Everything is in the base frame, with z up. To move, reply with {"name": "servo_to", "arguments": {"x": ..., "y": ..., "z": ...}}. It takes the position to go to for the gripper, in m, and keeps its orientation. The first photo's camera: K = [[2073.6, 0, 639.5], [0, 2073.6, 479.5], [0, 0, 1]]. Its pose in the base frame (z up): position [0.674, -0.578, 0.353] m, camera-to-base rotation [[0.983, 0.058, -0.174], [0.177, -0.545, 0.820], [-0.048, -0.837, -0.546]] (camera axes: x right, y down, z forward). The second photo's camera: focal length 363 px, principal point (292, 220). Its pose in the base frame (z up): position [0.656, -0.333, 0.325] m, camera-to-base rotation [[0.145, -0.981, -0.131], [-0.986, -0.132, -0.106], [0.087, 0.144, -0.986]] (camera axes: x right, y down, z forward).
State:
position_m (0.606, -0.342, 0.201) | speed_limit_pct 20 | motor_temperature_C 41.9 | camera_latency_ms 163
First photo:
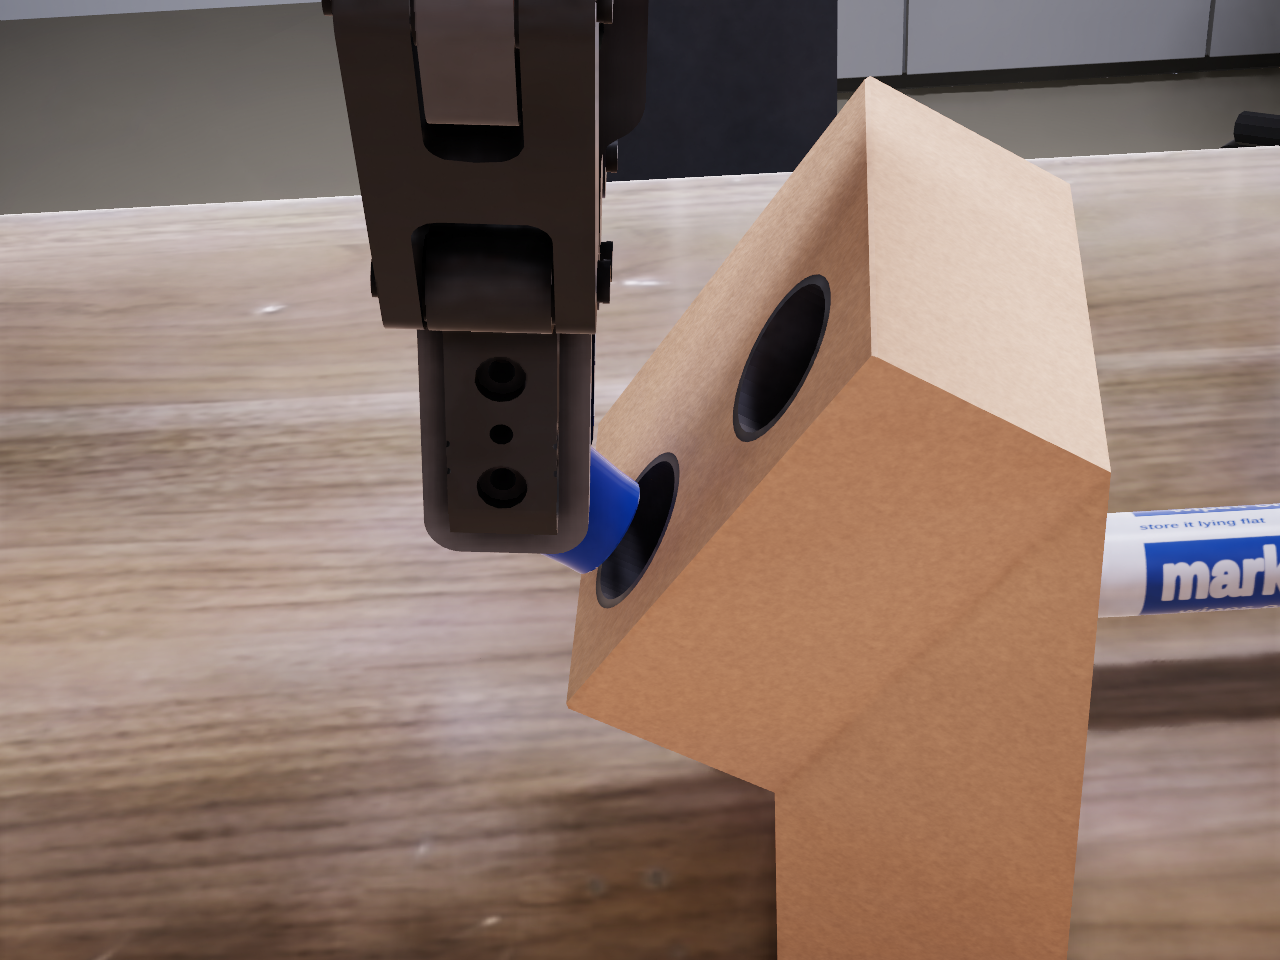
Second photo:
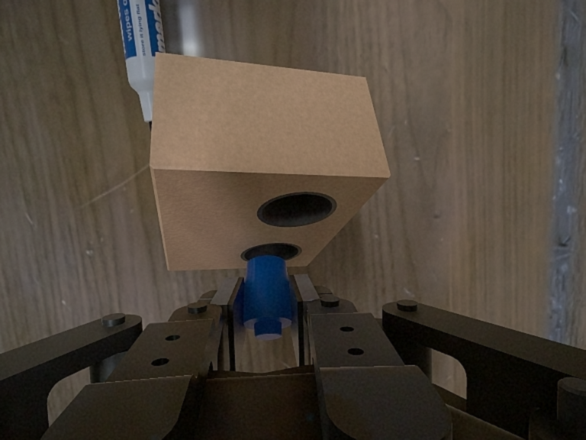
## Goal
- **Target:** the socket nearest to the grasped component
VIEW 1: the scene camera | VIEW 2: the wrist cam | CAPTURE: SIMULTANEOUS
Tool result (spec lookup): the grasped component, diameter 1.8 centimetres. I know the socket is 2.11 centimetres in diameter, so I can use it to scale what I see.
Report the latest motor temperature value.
41.9 C
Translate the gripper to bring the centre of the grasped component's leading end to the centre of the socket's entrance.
{"name": "servo_to", "arguments": {"x": 0.610, "y": -0.343, "z": 0.202}}
